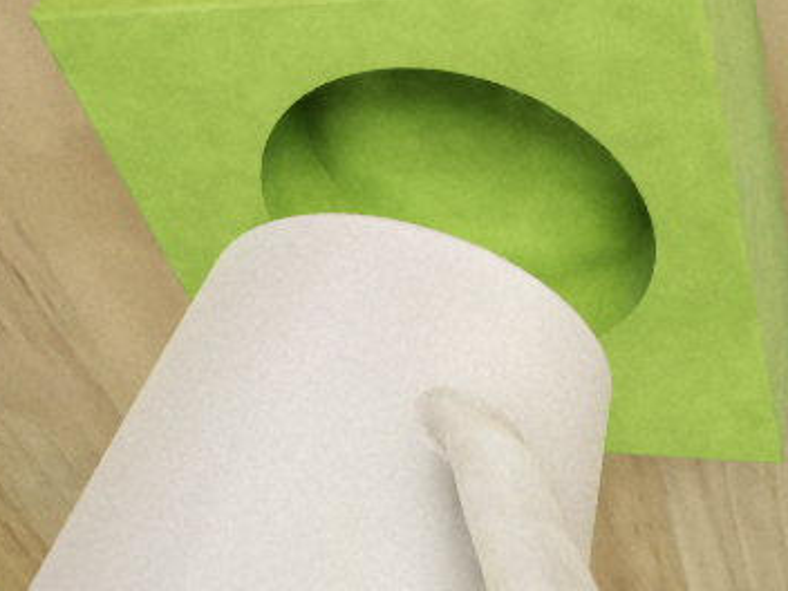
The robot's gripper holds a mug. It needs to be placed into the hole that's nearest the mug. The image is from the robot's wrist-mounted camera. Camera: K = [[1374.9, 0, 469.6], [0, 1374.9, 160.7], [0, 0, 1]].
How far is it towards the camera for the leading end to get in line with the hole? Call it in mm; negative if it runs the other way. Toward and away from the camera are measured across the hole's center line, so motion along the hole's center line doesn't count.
0
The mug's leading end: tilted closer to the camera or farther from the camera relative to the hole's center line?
Closer
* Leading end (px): (409, 338)
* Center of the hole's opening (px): (453, 225)
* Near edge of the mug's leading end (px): (450, 228)
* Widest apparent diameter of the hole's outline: 408 px
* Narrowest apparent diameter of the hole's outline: 268 px
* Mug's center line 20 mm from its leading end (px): (373, 444)
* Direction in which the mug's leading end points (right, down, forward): [0.26, -0.75, 0.61]
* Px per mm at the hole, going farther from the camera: 3.7
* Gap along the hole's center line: 27 mm
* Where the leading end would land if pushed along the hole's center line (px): (451, 224)
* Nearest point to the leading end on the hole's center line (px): (411, 339)
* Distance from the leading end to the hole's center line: 0 mm
